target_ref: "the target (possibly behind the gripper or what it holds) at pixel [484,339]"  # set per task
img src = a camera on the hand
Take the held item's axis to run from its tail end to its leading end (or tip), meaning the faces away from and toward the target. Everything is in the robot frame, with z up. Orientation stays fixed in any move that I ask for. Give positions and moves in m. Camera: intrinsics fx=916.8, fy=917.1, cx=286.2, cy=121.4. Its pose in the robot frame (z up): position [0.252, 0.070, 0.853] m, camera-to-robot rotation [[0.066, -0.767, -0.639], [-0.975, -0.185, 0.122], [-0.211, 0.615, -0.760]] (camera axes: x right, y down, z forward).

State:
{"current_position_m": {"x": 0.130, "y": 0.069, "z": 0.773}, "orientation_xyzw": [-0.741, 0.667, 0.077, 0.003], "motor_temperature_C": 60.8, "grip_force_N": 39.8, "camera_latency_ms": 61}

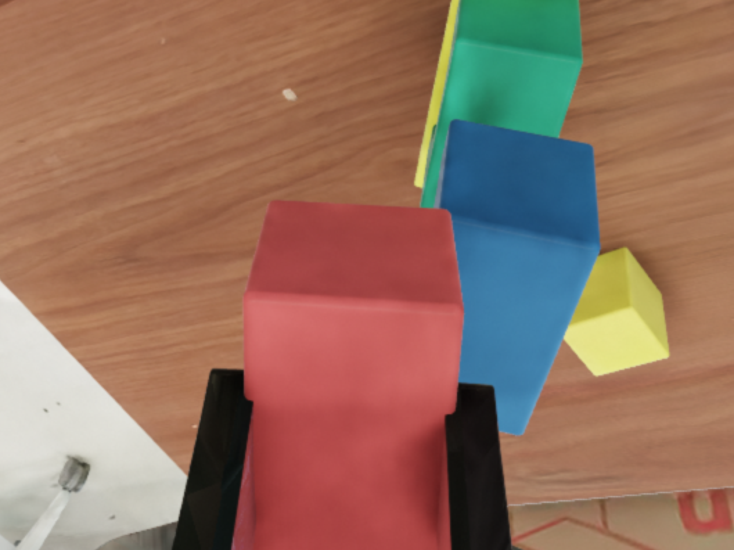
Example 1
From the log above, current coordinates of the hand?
{"x": 0.130, "y": 0.069, "z": 0.773}
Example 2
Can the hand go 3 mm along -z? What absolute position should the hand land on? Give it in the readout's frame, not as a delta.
{"x": 0.130, "y": 0.069, "z": 0.770}
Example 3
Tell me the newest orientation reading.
[-0.741, 0.667, 0.077, 0.003]
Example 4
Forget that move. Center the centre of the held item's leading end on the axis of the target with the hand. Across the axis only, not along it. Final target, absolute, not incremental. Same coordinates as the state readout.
{"x": 0.117, "y": 0.044, "z": 0.773}
